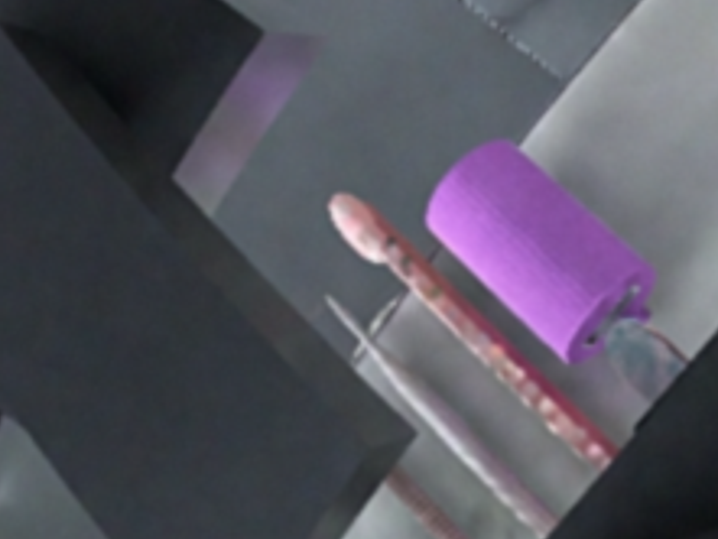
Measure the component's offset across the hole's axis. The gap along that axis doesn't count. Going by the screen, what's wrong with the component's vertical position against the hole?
It's low
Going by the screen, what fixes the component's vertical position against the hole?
Bring it higher
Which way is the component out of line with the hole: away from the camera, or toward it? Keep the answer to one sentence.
It is out of line toward the camera.
